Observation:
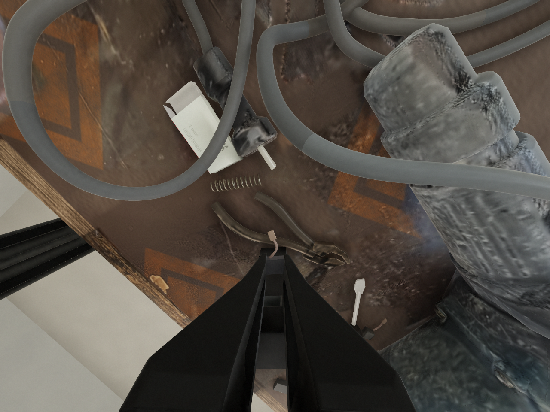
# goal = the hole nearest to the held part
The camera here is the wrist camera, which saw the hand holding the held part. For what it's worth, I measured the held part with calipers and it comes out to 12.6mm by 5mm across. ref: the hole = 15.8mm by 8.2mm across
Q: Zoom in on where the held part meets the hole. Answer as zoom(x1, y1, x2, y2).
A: zoom(200, 220, 320, 340)
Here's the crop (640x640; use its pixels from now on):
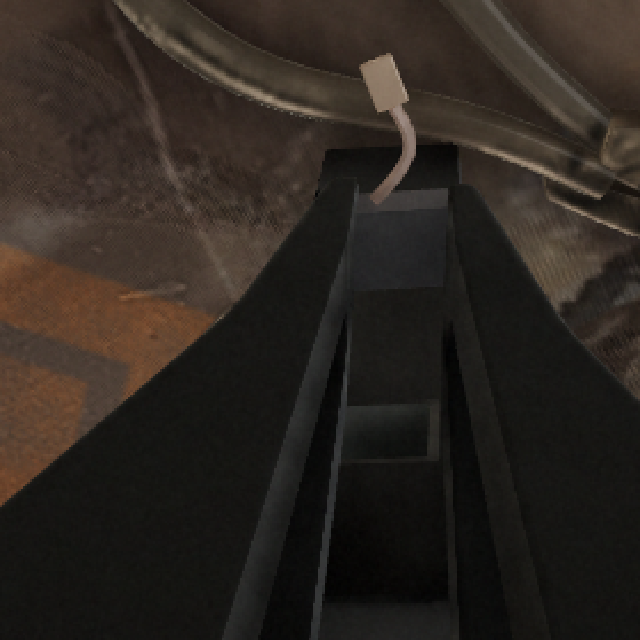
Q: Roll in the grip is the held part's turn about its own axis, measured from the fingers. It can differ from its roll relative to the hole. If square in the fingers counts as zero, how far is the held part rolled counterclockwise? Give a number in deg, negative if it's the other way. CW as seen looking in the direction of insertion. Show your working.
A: Across its leading end, its midline runs from x=348, y=282 to x=449, y=275
Square in the fingers, that would run from x=347, y=277 to x=450, y=279
So it's rolled about 10° counterclockwise
Final answer: +10
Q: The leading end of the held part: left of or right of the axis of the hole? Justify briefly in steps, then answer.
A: Leading end at x=398, y=278, hole at x=366, y=431
Gap along the axis ≈ 20.9 mm
Pushed straight in, it lands at x=414, y=418
Its miss has a component of 49.2 px right
Scale that way ≈ 7.94 px/mm
Offset = 49.2 / 7.94 = 6.2 mm
Final answer: right
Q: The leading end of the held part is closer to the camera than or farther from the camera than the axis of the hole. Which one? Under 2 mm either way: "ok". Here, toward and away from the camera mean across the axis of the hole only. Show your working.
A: Leading end at x=398, y=278, hole at x=366, y=431
Gap along the axis ≈ 20.9 mm
Pushed straight in, it lands at x=414, y=418
Its miss has a component of 5.8 px farther from the camera
Scale that way ≈ 6.31 px/mm
Offset = 5.8 / 6.31 = 0.9 mm
Final answer: ok
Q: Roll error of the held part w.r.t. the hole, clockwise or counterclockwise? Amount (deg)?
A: 12 degrees counterclockwise
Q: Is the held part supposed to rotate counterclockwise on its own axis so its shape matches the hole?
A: no
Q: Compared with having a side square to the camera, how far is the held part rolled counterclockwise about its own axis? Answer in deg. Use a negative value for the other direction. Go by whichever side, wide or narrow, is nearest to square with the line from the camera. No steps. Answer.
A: +9
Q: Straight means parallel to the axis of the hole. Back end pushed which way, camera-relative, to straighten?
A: Toward the camera.
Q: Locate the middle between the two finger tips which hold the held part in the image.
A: x=401, y=221
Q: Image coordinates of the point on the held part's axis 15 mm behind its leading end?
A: x=400, y=161
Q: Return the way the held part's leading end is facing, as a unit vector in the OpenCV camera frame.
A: [-0.01, 0.98, 0.17]
